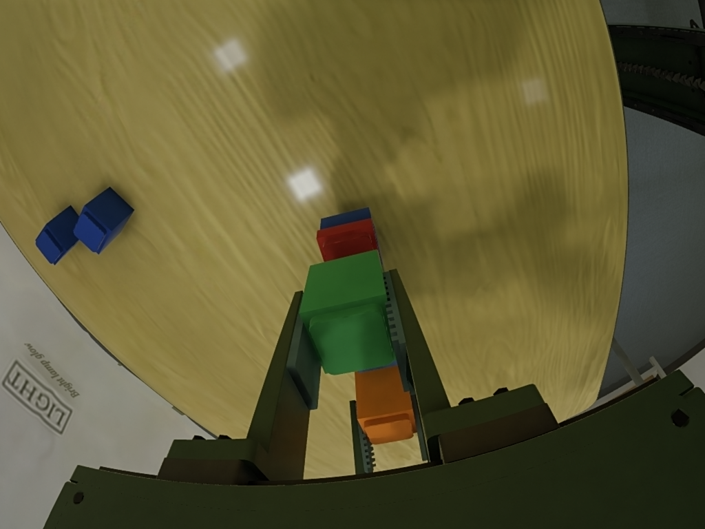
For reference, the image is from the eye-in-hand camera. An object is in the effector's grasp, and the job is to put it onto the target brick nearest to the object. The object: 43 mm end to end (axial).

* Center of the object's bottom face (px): [351, 286]
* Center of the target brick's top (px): [351, 260]
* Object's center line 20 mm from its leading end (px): [352, 310]
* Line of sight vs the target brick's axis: 33 degrees
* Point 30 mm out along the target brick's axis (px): [353, 294]
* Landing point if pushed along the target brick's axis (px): [349, 253]
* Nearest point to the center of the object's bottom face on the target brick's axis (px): [353, 294]
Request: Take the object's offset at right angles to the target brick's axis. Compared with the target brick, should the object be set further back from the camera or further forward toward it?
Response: Further back
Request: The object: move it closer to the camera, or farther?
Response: Farther
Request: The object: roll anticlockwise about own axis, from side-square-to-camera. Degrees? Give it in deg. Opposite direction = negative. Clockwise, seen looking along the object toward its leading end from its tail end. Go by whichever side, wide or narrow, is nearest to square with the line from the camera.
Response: 14
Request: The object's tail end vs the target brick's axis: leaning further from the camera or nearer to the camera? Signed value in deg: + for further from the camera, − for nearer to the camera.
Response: -7
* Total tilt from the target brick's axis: 8 degrees
